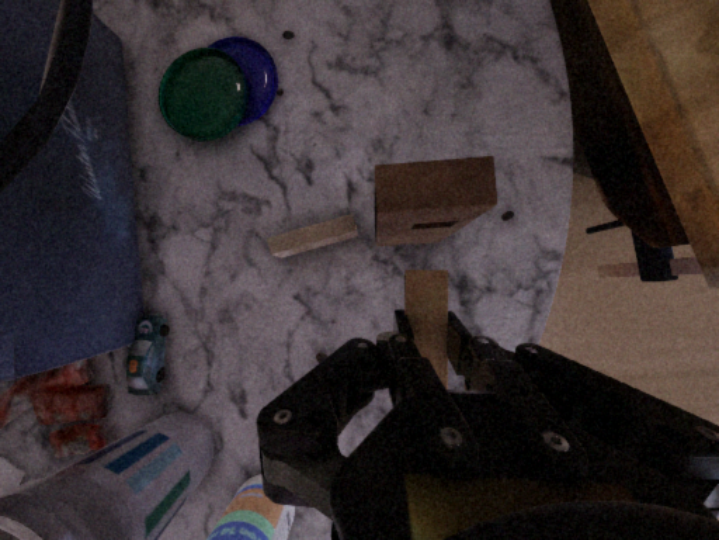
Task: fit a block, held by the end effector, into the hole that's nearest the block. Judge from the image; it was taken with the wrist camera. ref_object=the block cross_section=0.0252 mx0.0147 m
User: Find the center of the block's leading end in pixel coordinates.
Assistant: (425, 270)
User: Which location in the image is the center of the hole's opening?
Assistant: (433, 225)
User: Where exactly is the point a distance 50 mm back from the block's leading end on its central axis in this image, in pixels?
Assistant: (425, 351)
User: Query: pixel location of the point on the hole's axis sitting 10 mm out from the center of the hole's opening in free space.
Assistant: (434, 241)
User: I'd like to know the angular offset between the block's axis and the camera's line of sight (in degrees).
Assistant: 88 deg
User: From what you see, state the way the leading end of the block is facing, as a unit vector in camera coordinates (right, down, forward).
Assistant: [0.02, -1.00, 0.04]
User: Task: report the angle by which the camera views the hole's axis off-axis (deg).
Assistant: 78 deg
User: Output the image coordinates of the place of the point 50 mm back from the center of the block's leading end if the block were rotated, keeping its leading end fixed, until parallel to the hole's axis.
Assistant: (431, 351)
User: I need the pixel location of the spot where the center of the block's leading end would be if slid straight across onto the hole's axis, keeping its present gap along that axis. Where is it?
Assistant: (436, 269)
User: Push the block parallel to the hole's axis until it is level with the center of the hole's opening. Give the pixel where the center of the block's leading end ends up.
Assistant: (422, 226)
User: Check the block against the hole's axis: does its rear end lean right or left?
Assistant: Left
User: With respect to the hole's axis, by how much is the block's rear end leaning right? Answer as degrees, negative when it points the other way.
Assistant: -4
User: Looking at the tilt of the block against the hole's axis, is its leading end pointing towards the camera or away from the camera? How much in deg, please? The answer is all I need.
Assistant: 0 deg
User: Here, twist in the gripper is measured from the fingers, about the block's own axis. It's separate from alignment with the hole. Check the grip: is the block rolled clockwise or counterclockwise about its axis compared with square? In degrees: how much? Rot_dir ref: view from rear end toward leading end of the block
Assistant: Counterclockwise, 10 deg
